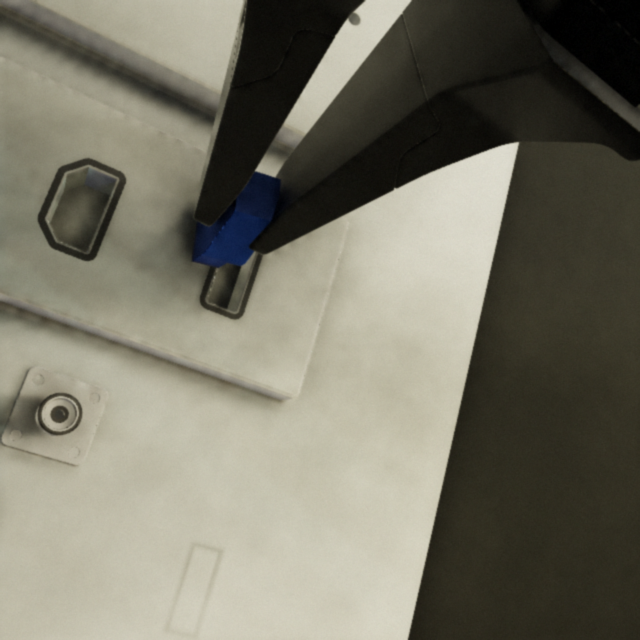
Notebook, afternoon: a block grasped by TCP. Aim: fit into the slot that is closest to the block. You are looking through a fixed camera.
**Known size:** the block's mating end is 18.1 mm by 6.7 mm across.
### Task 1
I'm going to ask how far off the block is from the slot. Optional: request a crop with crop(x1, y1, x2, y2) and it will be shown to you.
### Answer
crop(130, 140, 370, 380)
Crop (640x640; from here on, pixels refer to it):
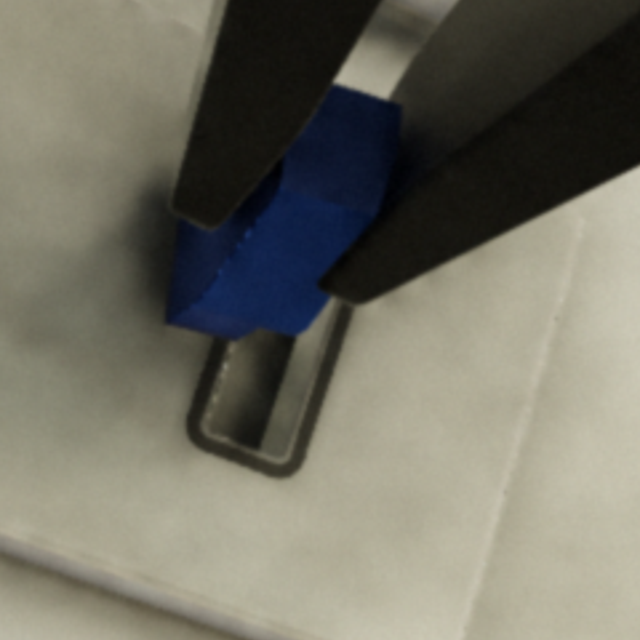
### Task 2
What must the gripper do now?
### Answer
Tilt the block's back end 8° left, pivoting on its leading end. Twist it 11° clockwise, as seen from its back end. Move the block 6.9 mm right and 8.6 mm down in the image. Then guide it straight in.
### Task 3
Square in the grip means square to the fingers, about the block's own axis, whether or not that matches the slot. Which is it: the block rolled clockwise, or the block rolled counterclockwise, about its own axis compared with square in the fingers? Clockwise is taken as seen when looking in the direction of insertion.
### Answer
Counterclockwise
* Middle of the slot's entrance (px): (277,345)
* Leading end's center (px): (213,234)
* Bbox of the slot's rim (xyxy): [203, 232, 348, 460]
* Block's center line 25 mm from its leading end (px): (339,148)
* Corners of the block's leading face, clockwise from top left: (190,127), (260,149), (236,341), (163,323)
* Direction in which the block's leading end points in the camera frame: [-0.52, 0.15, 0.84]
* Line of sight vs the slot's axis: 21°
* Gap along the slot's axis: 3.0 mm
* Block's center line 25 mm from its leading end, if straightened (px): (298,142)
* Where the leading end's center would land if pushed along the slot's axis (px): (204,243)
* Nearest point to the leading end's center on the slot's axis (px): (287,337)
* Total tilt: 8°
